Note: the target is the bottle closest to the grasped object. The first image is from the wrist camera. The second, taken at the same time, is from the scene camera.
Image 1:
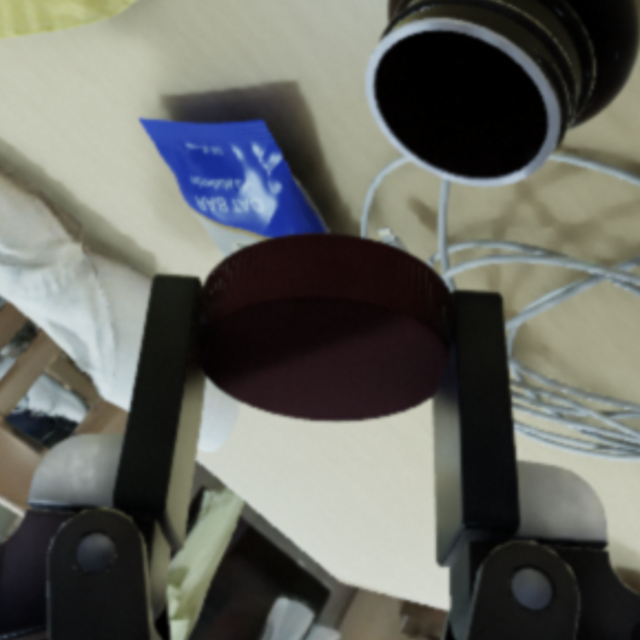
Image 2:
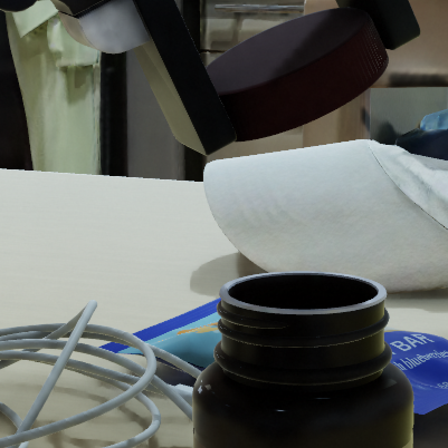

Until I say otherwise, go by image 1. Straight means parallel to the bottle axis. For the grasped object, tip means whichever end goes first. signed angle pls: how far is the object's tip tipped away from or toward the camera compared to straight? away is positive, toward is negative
+8°

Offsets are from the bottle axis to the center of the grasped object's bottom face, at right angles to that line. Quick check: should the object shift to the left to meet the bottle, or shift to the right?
It should shift to the right.

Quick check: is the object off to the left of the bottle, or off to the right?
It's off to the left.

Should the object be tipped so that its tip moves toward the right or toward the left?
Its tip should move toward the right.

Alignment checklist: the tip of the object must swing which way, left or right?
right

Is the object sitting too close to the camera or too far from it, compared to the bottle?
Too far

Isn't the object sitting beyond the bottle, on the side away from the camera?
Yes
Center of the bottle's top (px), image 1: (456, 110)
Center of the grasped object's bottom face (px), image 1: (326, 310)
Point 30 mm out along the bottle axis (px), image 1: (379, 234)
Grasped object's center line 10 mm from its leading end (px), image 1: (322, 364)
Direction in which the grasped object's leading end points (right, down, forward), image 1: [0.08, -0.84, 0.53]
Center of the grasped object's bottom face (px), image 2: (298, 94)
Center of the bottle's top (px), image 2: (302, 290)
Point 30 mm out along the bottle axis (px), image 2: (302, 149)
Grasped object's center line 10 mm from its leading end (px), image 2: (280, 52)
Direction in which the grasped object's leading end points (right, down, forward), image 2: [0.40, 0.85, 0.34]
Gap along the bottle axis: 40 mm
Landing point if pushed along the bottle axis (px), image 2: (298, 276)
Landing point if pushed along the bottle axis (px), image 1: (426, 149)
